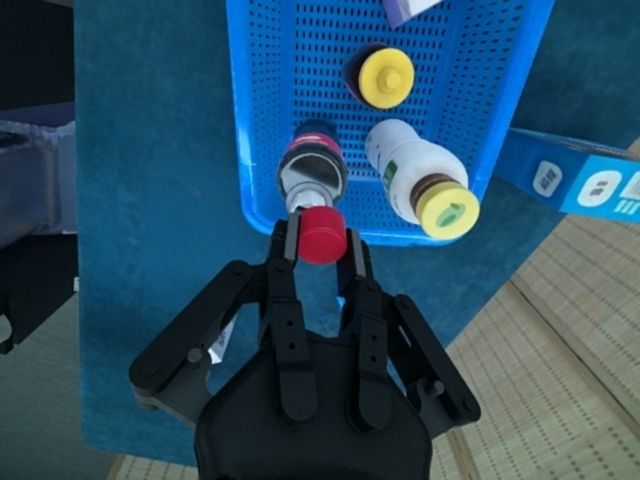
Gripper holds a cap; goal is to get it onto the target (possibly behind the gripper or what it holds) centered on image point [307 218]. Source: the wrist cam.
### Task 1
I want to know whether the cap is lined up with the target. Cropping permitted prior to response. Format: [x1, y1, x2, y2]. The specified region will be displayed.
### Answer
[250, 160, 370, 280]
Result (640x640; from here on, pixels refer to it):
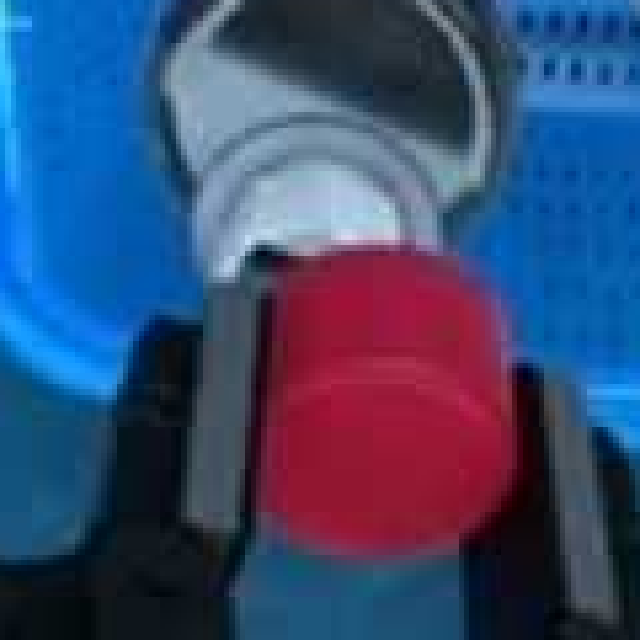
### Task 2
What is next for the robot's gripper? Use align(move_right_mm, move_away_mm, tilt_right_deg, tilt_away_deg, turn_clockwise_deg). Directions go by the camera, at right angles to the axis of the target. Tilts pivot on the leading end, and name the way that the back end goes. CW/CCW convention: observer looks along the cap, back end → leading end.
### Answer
align(-8.4, 1.1, -2, -14, 0)
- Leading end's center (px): (376, 345)
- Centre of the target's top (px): (308, 312)
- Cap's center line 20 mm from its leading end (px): (376, 470)
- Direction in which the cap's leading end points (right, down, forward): [0.00, -0.70, 0.71]
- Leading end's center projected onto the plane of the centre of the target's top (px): (377, 308)
